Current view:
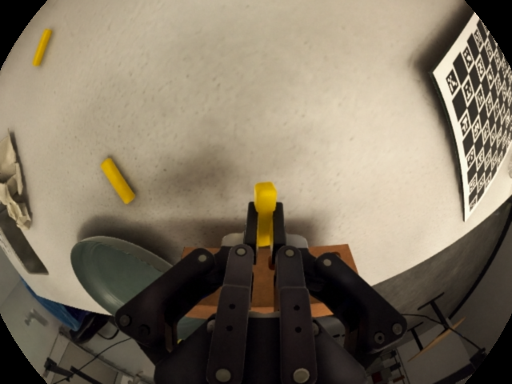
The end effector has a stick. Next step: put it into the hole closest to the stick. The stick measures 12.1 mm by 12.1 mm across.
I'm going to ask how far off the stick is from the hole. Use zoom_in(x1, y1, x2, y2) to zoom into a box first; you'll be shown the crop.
zoom_in(200, 190, 320, 310)
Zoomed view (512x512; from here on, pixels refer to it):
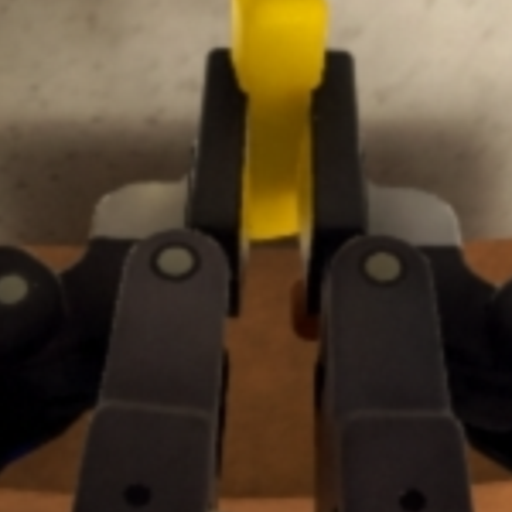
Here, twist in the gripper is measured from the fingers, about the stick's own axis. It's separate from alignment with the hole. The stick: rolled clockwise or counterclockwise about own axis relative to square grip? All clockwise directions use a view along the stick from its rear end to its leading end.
counterclockwise
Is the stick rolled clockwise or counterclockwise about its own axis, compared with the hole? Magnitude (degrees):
11° counterclockwise
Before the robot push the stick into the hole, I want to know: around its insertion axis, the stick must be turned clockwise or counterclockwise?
Clockwise
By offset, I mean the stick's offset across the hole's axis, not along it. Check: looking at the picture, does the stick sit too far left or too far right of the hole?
Too far left
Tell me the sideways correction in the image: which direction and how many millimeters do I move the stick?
Right, 12.8 mm
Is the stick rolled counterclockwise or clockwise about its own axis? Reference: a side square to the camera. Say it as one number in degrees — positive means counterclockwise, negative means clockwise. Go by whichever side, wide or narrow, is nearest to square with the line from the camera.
15
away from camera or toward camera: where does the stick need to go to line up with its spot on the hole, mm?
toward camera, 5.8 mm
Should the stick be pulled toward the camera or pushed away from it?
pulled
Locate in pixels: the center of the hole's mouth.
(328, 308)
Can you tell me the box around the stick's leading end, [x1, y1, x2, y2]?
[230, 188, 305, 247]
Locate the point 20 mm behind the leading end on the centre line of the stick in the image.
(271, 143)
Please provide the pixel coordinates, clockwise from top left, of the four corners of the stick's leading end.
(230, 197), (290, 188), (305, 236), (243, 247)
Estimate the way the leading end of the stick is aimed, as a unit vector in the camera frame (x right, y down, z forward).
[-0.01, 0.78, 0.63]
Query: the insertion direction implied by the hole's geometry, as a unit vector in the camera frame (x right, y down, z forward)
[0.00, 0.78, 0.63]
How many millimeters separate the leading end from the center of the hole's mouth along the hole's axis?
20.4 mm
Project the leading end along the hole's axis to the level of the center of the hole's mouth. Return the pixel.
(265, 278)
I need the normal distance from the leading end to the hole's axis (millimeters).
14.1
